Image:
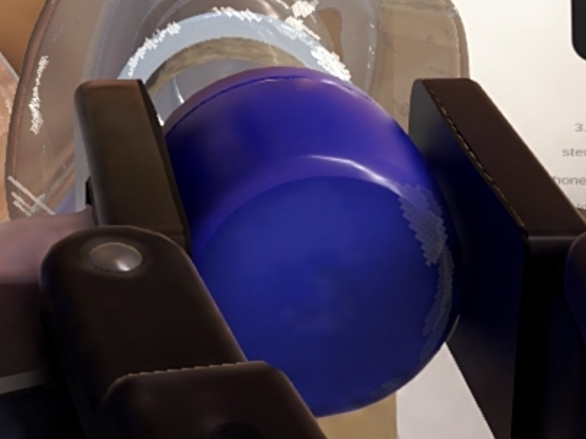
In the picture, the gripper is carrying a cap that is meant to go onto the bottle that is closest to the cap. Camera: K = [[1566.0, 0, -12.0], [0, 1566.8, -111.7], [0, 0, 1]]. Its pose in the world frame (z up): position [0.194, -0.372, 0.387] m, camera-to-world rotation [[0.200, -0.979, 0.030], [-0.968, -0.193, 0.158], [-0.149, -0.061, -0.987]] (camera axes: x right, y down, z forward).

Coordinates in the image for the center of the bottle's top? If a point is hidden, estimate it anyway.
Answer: [233, 159]
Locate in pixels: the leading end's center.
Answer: [271, 191]
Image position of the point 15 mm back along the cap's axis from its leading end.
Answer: [303, 260]
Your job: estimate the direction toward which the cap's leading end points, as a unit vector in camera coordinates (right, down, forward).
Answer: [-0.03, -0.26, 0.96]
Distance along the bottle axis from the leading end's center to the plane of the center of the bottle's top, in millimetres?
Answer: Can't tell exactly from nearly end-on: probably 4 to 23 mm. A side view would settle it.
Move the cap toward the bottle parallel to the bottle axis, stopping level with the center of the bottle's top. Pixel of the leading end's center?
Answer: [268, 177]
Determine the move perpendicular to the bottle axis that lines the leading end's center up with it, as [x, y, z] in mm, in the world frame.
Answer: [1.2, 4.3, 0.0]
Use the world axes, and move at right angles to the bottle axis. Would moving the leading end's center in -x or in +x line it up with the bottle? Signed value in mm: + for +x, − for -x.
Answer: 1.2
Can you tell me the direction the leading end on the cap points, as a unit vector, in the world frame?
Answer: [0.28, 0.24, -0.93]
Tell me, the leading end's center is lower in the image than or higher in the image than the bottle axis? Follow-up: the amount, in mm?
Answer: 2.0 mm lower
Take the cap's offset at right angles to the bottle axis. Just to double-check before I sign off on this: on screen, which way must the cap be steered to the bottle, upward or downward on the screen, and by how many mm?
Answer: Upward, 2.0 mm
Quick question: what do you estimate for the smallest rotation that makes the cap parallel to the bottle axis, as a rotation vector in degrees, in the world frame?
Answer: [-14, 16, 0]
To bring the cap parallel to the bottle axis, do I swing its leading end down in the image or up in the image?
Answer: Down
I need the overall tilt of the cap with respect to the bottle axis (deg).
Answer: 21
